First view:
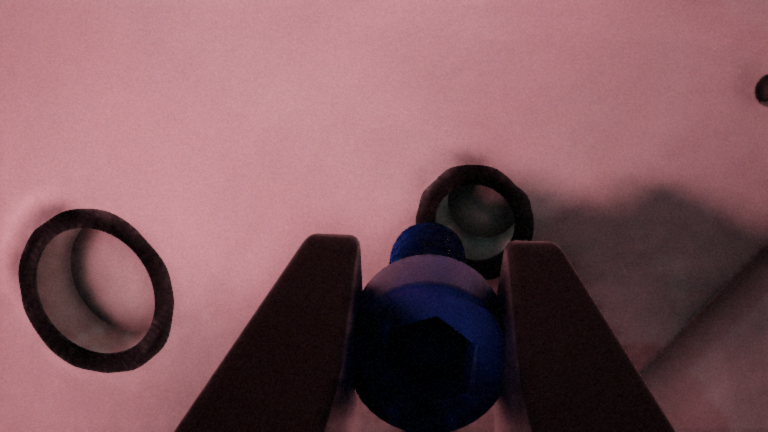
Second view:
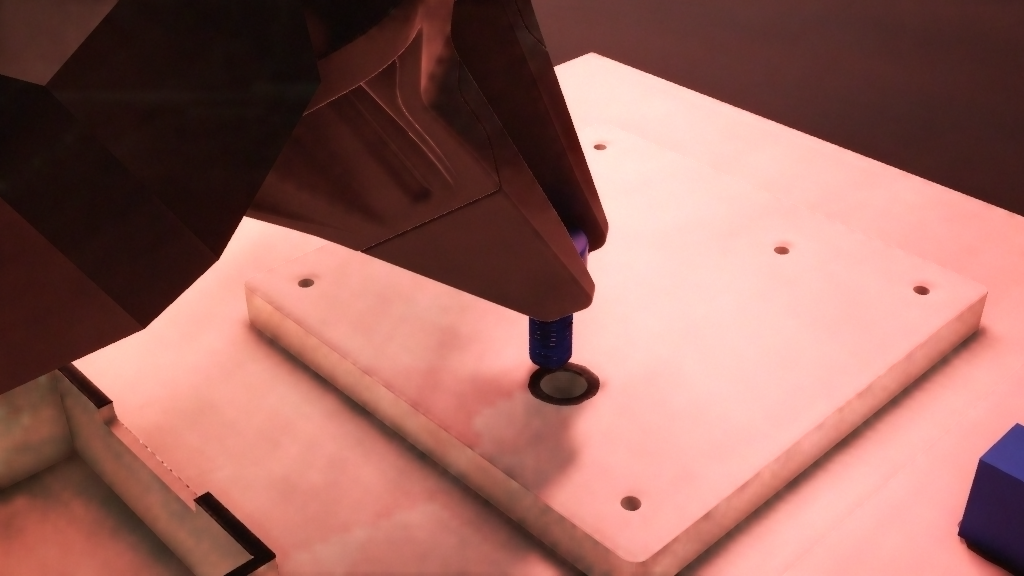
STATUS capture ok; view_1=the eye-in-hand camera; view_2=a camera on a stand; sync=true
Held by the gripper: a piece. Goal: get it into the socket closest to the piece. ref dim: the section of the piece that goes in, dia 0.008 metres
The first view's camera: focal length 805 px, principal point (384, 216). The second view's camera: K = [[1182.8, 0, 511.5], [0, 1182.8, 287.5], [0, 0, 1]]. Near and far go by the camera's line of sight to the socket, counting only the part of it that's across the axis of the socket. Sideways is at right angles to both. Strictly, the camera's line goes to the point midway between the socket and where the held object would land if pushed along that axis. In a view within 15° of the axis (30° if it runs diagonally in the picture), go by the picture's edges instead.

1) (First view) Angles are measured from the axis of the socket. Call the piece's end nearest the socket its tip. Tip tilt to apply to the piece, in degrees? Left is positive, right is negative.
-9°
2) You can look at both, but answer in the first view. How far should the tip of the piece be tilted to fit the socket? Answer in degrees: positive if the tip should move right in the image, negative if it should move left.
+9°
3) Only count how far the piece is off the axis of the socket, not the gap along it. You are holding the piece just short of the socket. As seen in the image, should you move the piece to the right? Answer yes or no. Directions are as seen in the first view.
Yes
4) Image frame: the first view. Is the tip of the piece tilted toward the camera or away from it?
away
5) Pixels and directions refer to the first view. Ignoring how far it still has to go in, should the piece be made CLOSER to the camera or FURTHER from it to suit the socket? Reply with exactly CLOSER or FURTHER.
CLOSER
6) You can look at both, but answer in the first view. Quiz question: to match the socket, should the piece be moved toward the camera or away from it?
Toward it
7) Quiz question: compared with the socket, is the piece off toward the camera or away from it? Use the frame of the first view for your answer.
Away from it
